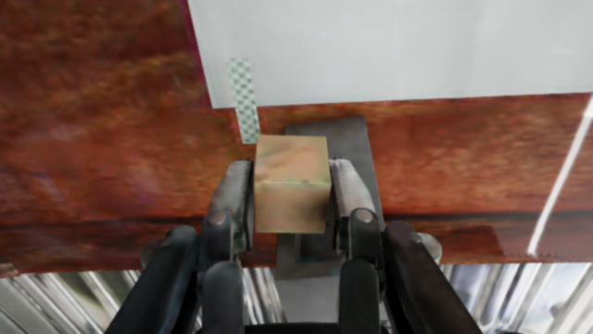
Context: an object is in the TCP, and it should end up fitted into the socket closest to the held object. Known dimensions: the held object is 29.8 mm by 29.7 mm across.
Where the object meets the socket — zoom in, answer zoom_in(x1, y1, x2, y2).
zoom_in(140, 74, 400, 334)
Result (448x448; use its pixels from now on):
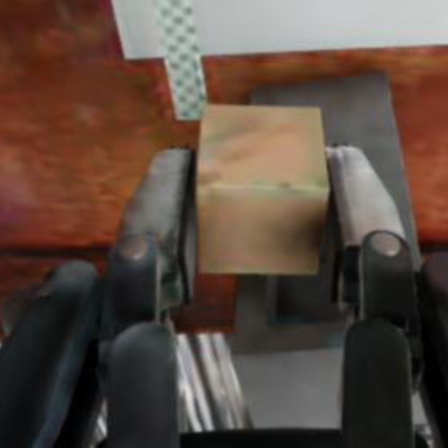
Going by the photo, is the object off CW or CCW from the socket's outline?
It's off 2° CCW.
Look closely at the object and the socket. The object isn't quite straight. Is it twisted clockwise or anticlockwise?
anticlockwise
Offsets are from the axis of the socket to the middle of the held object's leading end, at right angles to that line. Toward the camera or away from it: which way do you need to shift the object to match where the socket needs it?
Toward
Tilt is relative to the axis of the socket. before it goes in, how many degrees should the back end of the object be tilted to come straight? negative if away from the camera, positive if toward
-2°
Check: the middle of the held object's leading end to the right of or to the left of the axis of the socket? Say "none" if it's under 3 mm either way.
left
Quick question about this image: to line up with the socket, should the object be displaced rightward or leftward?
It should be displaced rightward.
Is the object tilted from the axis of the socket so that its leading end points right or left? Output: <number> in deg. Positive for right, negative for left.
-12
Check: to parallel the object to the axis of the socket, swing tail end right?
no
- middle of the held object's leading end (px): (257, 230)
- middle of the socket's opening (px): (327, 270)
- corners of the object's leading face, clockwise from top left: (203, 189), (309, 191), (317, 275), (197, 273)
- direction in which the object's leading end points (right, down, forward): [-0.05, 0.74, 0.67]
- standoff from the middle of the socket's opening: 10.1 mm
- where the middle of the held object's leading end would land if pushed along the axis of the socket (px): (263, 255)
